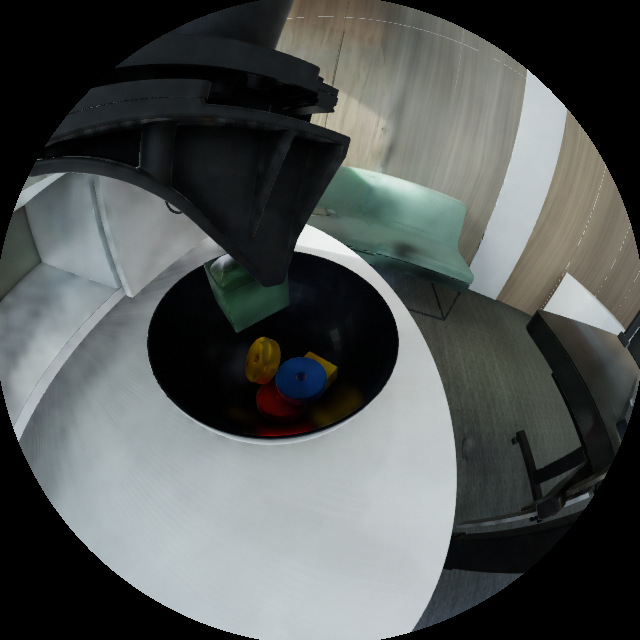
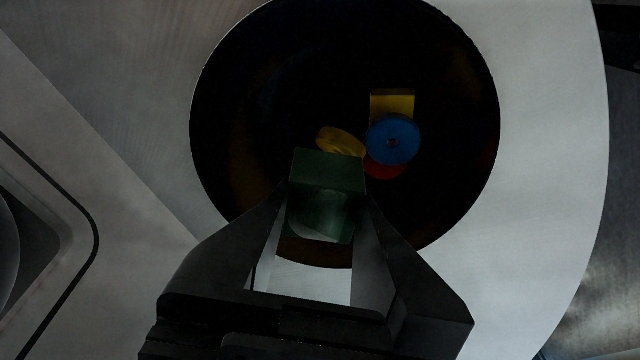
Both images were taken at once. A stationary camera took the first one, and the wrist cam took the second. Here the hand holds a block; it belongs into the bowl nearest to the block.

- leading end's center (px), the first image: (250, 301)
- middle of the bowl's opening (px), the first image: (272, 306)
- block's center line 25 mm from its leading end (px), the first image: (243, 270)
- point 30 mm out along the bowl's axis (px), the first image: (272, 267)
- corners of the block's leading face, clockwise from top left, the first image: (215, 299), (262, 276), (290, 305), (237, 333)
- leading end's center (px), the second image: (323, 178)
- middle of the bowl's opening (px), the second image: (340, 159)
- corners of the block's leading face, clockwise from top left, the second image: (295, 145), (362, 156), (347, 207), (288, 198)
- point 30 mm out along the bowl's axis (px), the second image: (341, 187)
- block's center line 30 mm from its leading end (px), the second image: (321, 215)
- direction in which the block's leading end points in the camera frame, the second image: [0.04, -0.61, 0.79]
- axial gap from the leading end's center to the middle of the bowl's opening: 4 mm
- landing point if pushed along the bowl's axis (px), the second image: (323, 175)
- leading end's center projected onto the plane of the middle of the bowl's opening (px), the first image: (251, 306)
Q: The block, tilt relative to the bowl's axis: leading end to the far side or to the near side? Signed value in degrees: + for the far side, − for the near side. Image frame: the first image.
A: 5
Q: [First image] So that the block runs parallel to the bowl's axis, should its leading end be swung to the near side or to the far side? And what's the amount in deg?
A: near side, 5°
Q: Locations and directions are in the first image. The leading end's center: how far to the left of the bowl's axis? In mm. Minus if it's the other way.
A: 14
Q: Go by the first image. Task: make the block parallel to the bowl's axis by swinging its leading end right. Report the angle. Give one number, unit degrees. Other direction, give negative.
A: -6
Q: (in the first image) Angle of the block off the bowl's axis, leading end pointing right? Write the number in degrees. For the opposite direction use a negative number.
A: 6
